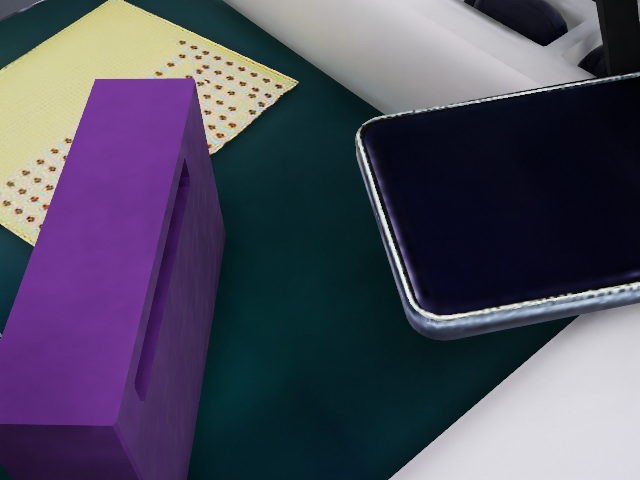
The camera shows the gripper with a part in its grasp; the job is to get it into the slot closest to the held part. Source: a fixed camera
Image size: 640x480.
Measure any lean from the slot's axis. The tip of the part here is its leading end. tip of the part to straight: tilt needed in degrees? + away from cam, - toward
+7°
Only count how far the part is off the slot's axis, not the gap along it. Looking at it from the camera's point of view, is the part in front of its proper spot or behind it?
behind
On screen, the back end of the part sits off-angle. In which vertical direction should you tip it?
Down
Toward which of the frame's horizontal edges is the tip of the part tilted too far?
Toward the bottom edge
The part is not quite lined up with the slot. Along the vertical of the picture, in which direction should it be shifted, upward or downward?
Downward
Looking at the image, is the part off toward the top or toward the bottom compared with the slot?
It's off toward the top of the image.
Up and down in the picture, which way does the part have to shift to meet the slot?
Down
